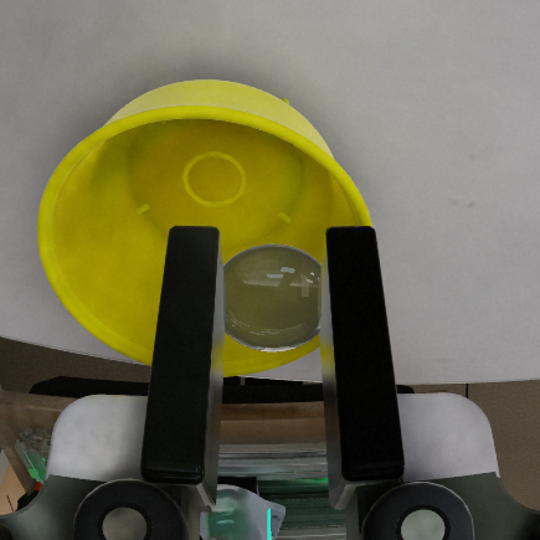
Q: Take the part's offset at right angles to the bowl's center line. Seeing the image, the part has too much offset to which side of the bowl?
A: The right

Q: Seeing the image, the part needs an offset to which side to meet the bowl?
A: The left

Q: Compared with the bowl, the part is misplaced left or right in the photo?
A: Right

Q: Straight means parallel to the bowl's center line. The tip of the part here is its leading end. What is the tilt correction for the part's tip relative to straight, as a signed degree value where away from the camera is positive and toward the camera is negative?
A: -10°

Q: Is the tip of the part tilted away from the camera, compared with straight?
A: Yes

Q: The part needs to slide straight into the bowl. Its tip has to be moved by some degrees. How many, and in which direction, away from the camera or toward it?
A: 10 degrees, toward the camera.
